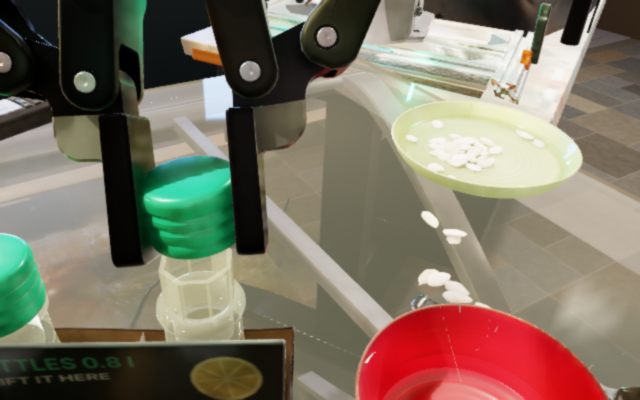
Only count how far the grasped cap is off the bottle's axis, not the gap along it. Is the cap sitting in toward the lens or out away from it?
out

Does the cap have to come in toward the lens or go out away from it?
in

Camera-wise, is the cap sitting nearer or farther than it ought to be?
farther

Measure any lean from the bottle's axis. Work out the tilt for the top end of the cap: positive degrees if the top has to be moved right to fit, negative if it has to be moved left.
+4.8°

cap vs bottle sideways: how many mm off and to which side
1.7 mm, right

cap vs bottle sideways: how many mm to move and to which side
1.7 mm, left

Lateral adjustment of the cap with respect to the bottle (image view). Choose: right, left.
Left

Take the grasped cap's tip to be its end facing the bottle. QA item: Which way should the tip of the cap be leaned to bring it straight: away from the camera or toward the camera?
The tip should be leaned 3.8° away from the camera.
